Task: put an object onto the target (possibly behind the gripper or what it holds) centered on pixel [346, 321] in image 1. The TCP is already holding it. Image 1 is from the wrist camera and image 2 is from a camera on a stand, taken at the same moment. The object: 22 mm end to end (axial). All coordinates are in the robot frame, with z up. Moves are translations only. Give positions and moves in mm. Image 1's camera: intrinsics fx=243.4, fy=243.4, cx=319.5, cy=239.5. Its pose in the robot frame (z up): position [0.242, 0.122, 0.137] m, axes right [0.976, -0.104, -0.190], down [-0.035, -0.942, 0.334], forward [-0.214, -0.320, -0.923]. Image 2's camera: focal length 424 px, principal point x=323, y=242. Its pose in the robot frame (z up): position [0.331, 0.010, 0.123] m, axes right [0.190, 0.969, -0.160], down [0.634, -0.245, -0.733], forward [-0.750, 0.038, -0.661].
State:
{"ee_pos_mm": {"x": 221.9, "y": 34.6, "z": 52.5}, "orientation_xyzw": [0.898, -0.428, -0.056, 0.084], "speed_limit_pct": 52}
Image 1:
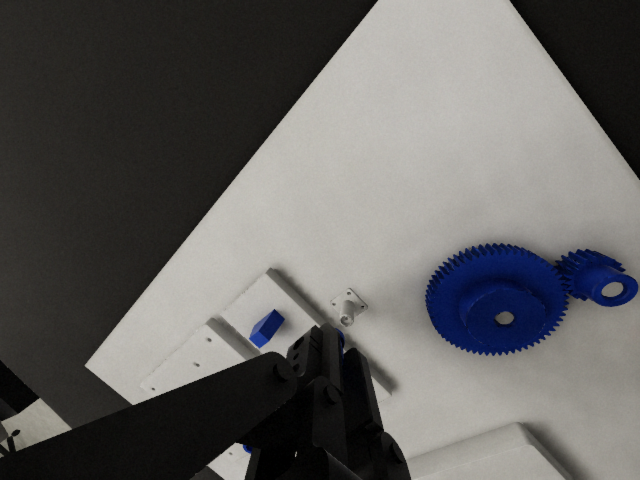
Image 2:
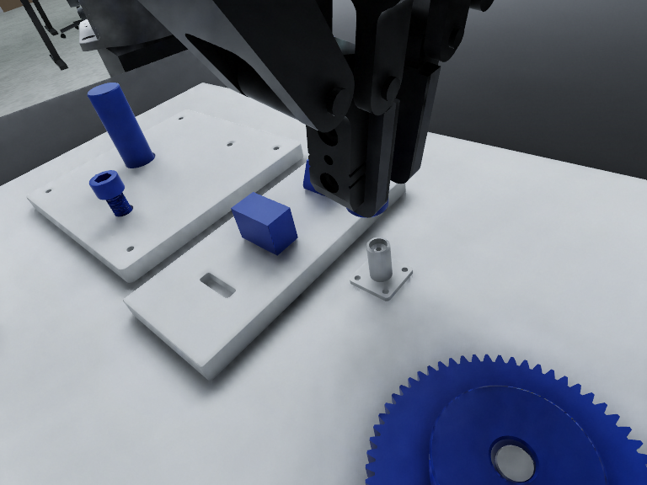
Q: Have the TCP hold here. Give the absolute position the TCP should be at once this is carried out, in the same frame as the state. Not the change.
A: {"x": 221.9, "y": 34.6, "z": 52.5}
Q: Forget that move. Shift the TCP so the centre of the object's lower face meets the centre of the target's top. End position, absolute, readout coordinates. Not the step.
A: {"x": 228.7, "y": 35.5, "z": 39.3}
